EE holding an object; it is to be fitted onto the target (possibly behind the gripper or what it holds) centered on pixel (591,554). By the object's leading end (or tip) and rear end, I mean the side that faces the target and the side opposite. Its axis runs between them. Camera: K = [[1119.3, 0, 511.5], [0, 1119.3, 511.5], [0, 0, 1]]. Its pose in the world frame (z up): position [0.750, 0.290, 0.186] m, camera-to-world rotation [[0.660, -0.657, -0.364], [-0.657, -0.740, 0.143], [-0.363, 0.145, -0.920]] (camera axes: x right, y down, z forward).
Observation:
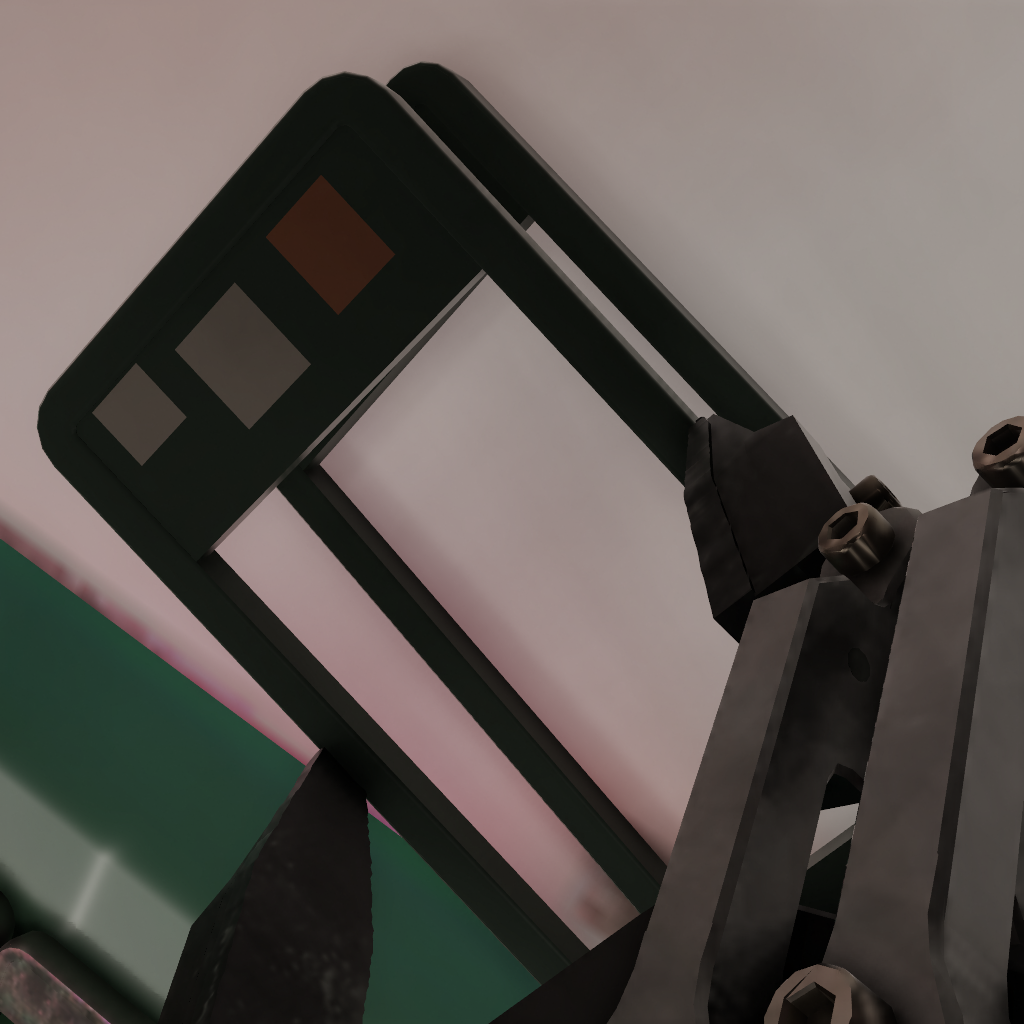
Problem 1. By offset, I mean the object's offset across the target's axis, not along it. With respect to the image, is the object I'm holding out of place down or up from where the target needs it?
down
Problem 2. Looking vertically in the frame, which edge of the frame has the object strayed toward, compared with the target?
The bottom edge
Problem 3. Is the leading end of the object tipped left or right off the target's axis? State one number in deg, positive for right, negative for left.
-10
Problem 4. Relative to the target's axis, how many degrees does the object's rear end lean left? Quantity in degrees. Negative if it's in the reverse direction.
-10
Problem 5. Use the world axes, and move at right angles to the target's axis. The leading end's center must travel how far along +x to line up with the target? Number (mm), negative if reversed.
6
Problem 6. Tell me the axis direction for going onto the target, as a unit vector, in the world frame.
[0.00, 0.00, -1.00]
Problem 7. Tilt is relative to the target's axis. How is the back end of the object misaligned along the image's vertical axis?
Tilted down
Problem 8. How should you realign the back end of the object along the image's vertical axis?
Tilt it up
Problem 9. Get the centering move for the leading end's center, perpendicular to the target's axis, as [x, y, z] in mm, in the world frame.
[5.6, 9.3, 0.0]
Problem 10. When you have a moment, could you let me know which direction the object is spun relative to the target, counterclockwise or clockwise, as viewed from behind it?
Clockwise
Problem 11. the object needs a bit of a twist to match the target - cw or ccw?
ccw
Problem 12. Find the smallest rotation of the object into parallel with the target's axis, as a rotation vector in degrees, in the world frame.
[-9, -4, 0]
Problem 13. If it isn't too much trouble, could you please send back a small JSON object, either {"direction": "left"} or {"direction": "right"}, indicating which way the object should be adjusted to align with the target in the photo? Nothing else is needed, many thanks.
{"direction": "left"}
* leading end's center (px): [563, 650]
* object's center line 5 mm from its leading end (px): [558, 661]
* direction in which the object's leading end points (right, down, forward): [0.20, -0.21, 0.96]
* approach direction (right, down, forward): [0.36, -0.14, 0.92]
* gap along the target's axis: 22 mm
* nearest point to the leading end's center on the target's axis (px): [547, 580]
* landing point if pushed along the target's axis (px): [605, 616]
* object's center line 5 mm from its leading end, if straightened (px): [552, 659]
